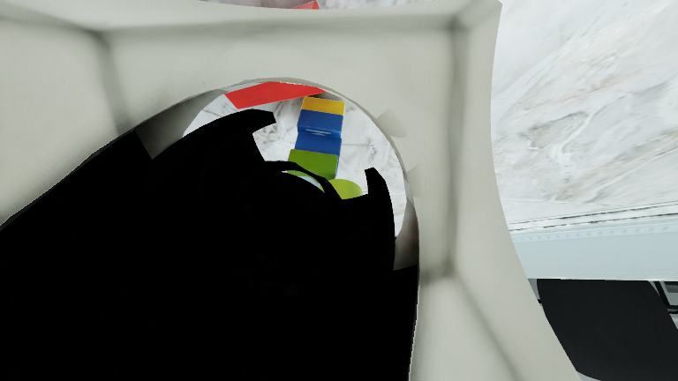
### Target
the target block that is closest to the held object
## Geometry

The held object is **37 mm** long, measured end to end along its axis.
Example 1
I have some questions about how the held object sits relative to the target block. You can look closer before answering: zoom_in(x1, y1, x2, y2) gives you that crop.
zoom_in(250, 40, 460, 250)
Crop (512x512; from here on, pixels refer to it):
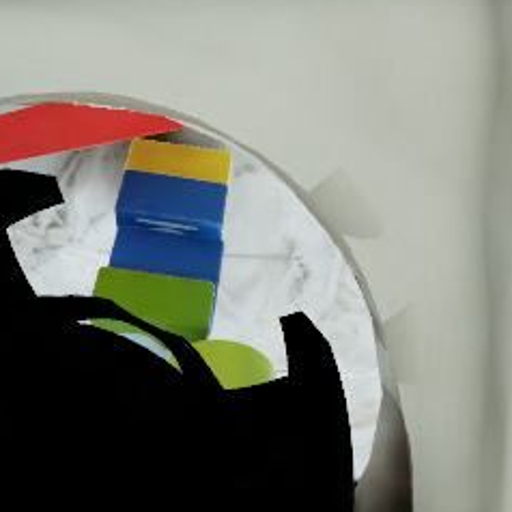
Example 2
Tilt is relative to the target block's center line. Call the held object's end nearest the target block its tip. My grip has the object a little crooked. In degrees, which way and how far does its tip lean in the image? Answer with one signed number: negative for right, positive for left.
3°
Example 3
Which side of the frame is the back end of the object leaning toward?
Right
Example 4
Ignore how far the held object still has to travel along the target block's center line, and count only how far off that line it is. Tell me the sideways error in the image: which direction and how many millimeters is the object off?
Right, 18 mm
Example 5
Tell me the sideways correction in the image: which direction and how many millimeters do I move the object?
Left, 18 mm
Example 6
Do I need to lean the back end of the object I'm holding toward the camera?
No.
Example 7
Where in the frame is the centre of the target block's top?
(149, 350)
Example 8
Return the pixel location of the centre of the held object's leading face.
(219, 376)
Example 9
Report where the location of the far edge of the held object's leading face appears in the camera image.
(212, 409)
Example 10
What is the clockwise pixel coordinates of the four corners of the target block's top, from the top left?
(85, 312), (208, 328), (202, 381), (101, 367)
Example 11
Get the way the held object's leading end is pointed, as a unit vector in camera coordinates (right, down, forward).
[0.03, -0.76, 0.65]
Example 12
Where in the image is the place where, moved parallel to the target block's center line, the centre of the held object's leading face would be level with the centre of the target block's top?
(221, 357)
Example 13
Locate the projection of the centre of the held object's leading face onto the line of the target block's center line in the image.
(146, 368)
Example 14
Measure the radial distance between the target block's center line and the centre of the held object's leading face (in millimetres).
19
